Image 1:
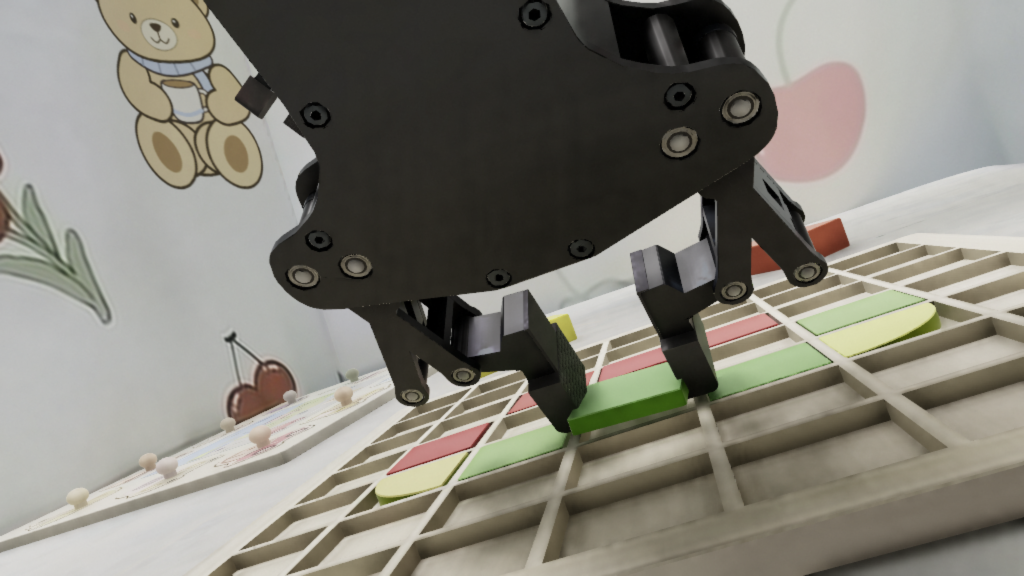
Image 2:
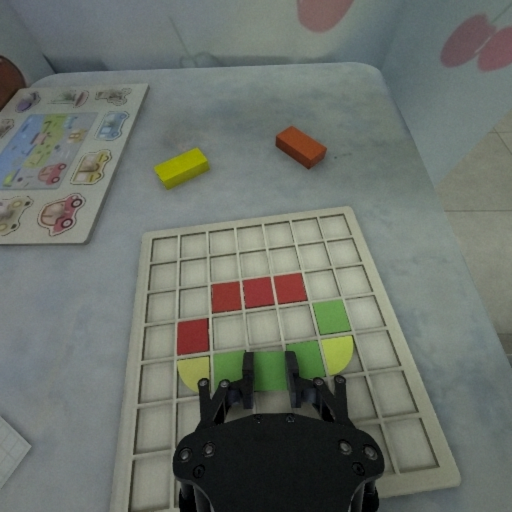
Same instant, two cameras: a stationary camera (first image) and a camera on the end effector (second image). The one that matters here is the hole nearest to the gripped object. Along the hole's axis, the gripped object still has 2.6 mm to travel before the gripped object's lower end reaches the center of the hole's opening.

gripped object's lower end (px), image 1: (634, 401)
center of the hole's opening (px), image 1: (636, 410)
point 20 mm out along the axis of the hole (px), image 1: (607, 329)
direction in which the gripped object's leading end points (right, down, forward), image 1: [0.35, 0.93, 0.07]
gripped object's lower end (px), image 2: (269, 369)
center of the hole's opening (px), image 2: (268, 365)
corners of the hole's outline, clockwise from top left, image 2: (249, 349), (282, 344), (288, 382), (253, 387)
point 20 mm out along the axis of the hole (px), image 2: (268, 366)
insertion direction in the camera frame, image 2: [0.04, 0.43, 0.90]
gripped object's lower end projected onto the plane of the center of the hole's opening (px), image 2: (269, 369)
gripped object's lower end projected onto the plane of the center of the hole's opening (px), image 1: (638, 412)

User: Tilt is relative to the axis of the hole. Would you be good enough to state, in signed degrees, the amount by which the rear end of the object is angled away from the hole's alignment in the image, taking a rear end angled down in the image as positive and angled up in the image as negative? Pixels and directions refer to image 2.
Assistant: +2.7°

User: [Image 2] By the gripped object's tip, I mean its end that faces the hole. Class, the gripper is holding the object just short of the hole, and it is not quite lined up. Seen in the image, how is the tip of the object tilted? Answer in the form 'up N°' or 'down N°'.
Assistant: up 2.7°

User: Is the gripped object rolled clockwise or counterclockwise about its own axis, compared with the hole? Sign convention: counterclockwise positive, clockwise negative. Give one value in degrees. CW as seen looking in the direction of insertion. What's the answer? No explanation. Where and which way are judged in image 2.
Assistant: -6.5

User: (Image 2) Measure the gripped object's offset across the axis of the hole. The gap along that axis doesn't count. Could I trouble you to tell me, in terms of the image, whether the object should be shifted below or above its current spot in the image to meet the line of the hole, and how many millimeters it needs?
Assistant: Above, 3.0 mm

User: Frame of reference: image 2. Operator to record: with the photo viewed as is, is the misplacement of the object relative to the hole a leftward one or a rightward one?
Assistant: Rightward

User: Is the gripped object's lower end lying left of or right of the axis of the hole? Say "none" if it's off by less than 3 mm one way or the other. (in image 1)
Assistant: none

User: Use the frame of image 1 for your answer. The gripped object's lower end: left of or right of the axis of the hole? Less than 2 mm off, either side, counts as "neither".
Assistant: neither
